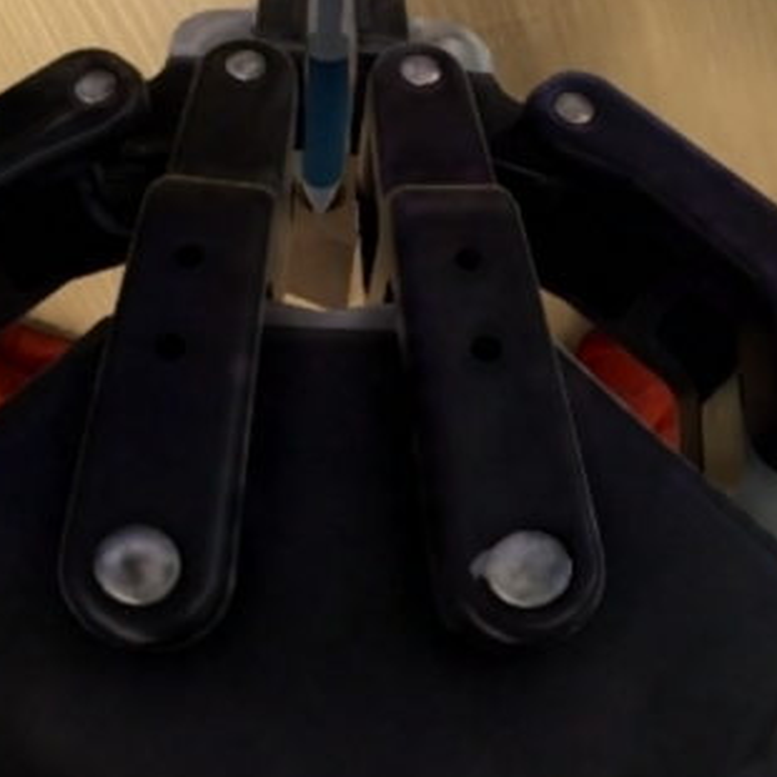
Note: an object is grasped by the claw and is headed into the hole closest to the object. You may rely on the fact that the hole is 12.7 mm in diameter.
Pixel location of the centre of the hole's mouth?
[321, 192]
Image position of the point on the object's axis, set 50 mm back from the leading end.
[327, 55]
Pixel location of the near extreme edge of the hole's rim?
[320, 212]
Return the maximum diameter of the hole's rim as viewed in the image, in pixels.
51 px
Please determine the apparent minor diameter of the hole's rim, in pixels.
38 px
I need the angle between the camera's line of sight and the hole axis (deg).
39°
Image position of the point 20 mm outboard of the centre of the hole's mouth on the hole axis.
[324, 138]
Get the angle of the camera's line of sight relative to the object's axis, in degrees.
37°
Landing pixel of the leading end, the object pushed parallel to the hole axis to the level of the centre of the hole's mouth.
[319, 213]
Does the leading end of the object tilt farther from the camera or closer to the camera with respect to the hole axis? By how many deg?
0°
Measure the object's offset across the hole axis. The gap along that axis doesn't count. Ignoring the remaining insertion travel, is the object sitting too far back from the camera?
No.
